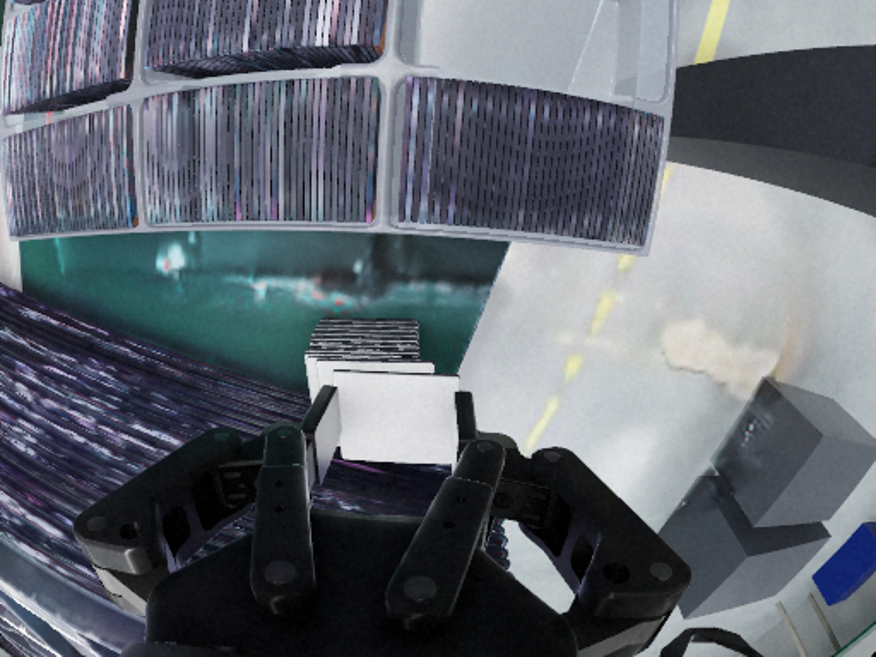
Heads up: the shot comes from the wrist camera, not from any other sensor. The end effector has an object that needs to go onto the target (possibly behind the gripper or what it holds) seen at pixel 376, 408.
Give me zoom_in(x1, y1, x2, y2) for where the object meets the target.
zoom_in(220, 250, 530, 560)
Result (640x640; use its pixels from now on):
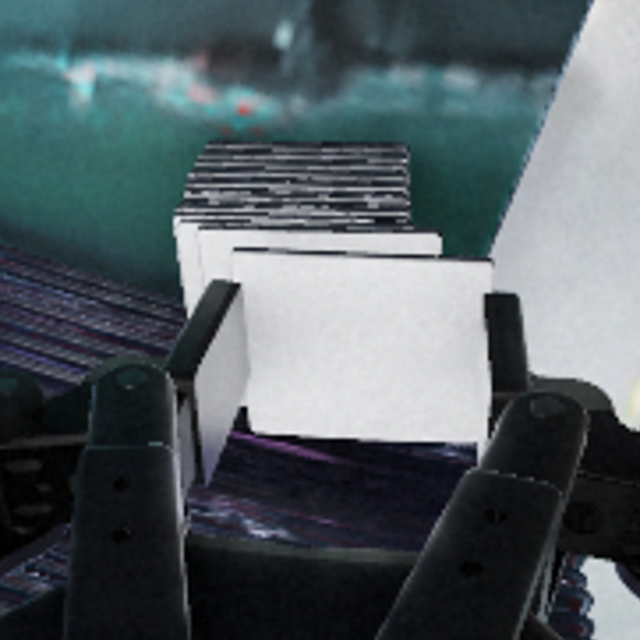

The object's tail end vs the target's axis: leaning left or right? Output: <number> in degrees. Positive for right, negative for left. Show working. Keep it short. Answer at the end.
Leading end at (363, 349)
10 mm back along its center line: (358, 383)
If it were straight, that would be at (359, 382)
The difference has a component of 0.5 px left
At about 5.45 px/mm, that's 0.5 / 5.45 = 0.1 mm
Its tail end leans asin(0.1 / 10) = 1° that way, so its leading end points right
=> -1

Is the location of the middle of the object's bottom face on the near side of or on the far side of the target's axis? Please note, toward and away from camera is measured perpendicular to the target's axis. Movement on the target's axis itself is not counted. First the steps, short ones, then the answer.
Leading end at (363, 349), target at (322, 327)
Gap along the axis ≈ 8.9 mm
Pushed straight on, it lands at (366, 322)
Its miss has a component of 12.0 px to the near side
Scale that way ≈ 3.96 px/mm
Offset = 12.0 / 3.96 = 3.0 mm
=> near side

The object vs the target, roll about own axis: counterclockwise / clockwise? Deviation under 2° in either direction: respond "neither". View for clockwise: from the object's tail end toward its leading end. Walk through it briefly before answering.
Across its leading end, its midline runs from (241, 342) to (487, 353)
Matched to the target, that would run from (241, 344) to (487, 352)
So it's rolled about 1° clockwise
=> neither

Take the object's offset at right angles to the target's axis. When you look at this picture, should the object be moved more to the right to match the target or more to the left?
left

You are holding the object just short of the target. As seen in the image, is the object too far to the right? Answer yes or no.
Yes

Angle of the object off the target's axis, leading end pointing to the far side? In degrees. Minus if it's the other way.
-2

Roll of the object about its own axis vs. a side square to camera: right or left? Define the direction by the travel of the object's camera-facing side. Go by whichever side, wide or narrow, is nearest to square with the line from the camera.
left

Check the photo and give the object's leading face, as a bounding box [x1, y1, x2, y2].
[230, 245, 495, 436]

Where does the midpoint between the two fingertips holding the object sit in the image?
(363, 328)

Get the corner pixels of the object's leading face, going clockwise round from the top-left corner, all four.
(230, 245), (495, 256), (479, 436), (252, 425)

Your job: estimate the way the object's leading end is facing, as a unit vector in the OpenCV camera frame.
[0.00, -0.45, 0.89]

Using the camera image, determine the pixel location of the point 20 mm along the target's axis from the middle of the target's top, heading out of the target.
(311, 391)

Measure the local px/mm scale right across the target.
4.9
